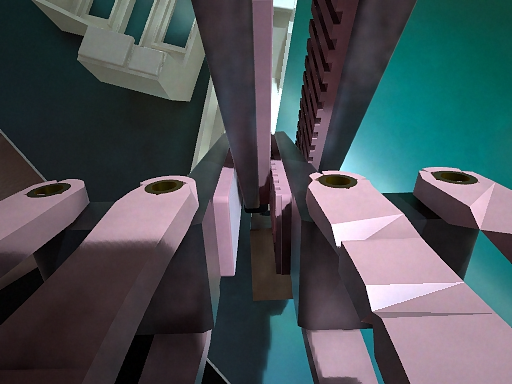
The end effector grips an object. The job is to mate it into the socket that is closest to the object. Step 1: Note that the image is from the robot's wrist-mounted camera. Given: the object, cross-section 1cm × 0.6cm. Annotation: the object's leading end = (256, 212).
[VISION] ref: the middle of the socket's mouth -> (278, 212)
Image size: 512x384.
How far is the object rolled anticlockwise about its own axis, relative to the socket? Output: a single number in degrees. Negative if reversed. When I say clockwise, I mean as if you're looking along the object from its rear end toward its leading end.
7

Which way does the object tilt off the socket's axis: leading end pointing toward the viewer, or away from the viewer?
Away

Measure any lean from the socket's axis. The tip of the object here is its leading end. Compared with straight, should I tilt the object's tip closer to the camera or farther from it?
Closer to the camera.
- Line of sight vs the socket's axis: 78 deg
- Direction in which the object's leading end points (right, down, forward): [0.03, 0.97, 0.25]
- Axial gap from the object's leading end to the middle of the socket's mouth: 1 mm
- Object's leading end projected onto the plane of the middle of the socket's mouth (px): (256, 213)
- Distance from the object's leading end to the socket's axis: 9 mm
